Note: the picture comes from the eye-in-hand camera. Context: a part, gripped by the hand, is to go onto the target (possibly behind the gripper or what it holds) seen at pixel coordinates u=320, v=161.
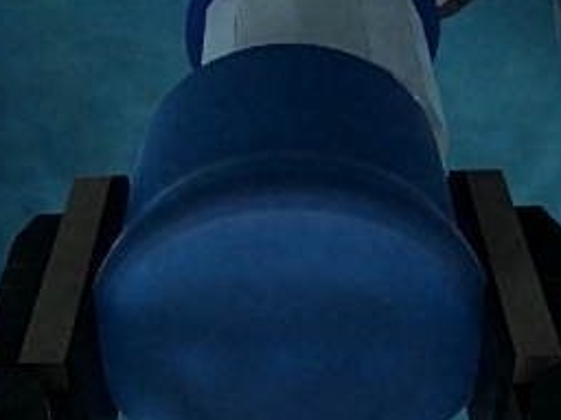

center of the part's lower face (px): (289, 175)
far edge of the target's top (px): (323, 253)
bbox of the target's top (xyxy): [193, 53, 449, 252]
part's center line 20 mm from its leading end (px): (290, 262)
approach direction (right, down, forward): [-0.01, -0.62, 0.78]
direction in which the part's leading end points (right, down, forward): [0.00, -0.56, 0.83]
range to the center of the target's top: 15.3 cm
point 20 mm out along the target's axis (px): (326, 252)
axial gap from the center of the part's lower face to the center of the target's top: 0.4 cm
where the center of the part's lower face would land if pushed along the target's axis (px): (288, 160)
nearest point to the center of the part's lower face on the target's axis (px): (321, 175)
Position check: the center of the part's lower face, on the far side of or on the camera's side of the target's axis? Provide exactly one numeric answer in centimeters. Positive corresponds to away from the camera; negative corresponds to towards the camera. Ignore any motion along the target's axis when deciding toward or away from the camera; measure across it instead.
0.0
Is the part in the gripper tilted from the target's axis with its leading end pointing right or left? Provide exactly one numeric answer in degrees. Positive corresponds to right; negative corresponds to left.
0
